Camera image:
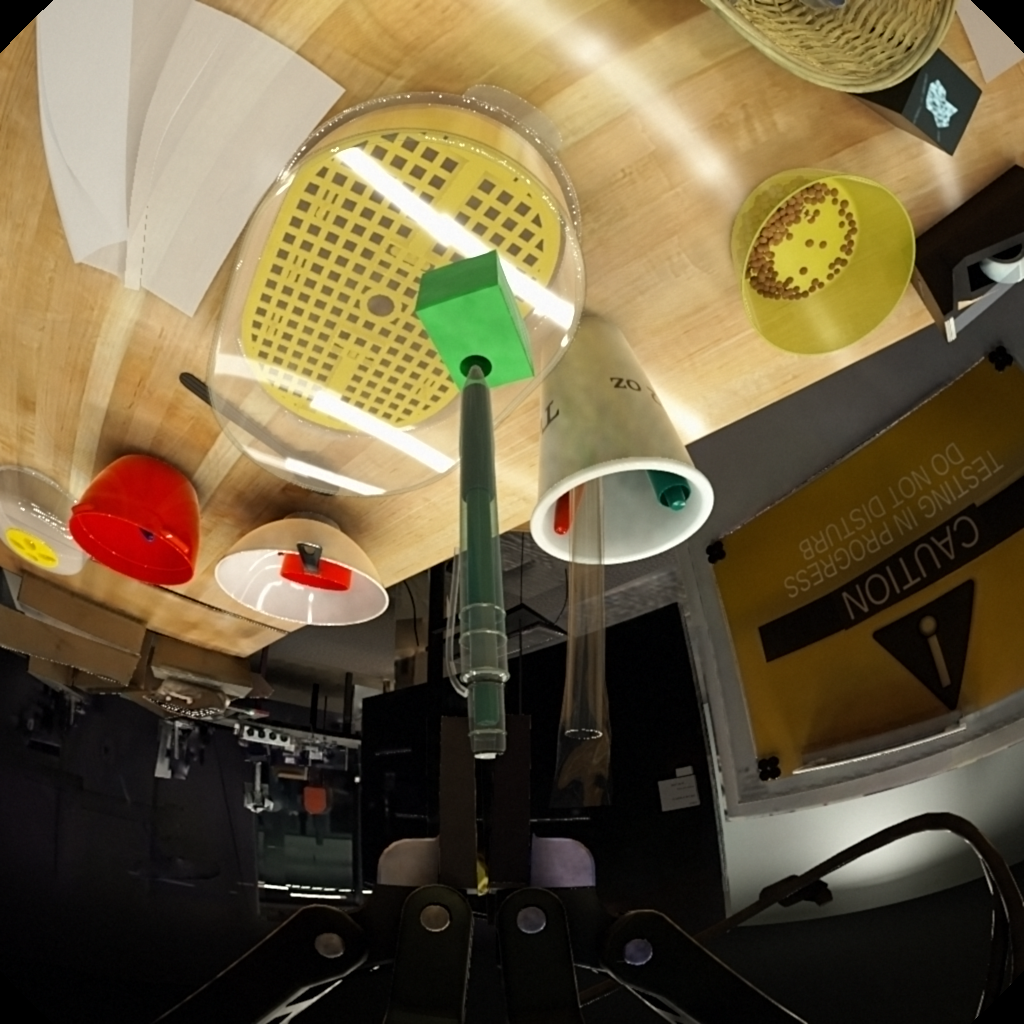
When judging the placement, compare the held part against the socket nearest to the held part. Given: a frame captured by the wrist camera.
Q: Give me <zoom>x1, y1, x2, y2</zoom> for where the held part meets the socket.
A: <zoom>370, 290, 550, 470</zoom>
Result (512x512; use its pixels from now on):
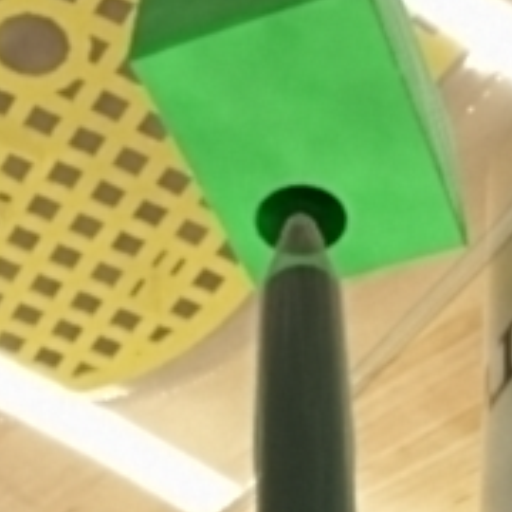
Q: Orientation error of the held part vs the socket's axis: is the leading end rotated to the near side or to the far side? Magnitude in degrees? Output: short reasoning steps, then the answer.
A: If it were straight, the held part would be seen about 39° from end-on
It's seen about 32° from end-on
Its back end leans 39 - 32 = 7° to the near side, so its leading end points to the far side
Final answer: 7 degrees to the far side
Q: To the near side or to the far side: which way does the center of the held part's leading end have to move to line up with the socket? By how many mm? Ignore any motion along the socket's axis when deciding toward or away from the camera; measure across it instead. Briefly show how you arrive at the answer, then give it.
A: Leading end at (300, 219), socket at (300, 220)
Gap along the axis ≈ 10.0 mm
Pushed straight in, it lands at (300, 175)
Its miss has a component of 45.1 px to the near side
Scale that way ≈ 5.42 px/mm
Offset = 45.1 / 5.42 = 8.3 mm
Final answer: 8.3 mm to the far side
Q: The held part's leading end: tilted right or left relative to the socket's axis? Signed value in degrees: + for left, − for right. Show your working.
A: Leading end at (300, 219)
50 mm back along its center line: (303, 465)
If it were straight, that would be at (300, 506)
The difference has a component of 3.7 px right
At about 9.17 px/mm, that's 3.7 / 9.17 = 0.4 mm
Its back end leans asin(0.4 / 50) = 0° that way
Final answer: 0
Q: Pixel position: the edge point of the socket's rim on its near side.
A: (301, 184)
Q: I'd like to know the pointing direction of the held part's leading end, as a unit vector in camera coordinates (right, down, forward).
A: [-0.07, -0.76, 0.65]
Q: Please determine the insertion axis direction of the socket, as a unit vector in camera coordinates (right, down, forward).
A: [-0.05, -0.83, 0.55]
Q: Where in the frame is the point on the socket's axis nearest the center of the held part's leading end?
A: (300, 265)
